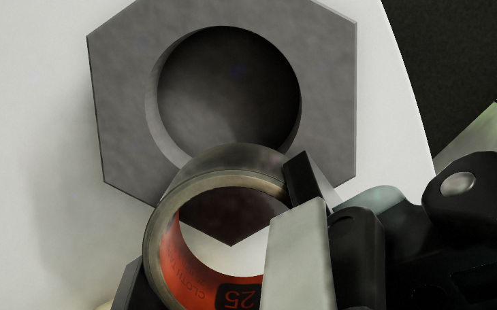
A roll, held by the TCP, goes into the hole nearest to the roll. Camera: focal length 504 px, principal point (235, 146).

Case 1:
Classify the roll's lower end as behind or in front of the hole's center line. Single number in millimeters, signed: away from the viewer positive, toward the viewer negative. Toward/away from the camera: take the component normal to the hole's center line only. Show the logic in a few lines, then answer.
Leading end at (241, 218), hole at (222, 107)
Gap along the axis ≈ 8.6 mm
Pushed straight in, it lands at (243, 208)
Its miss has a component of 89.1 px away from the viewer
Scale that way ≈ 3.19 px/mm
Offset = 89.1 / 3.19 = 27.9 mm
Answer: 27.9

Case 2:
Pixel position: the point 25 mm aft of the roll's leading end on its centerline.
(235, 257)

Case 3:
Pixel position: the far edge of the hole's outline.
(200, 178)
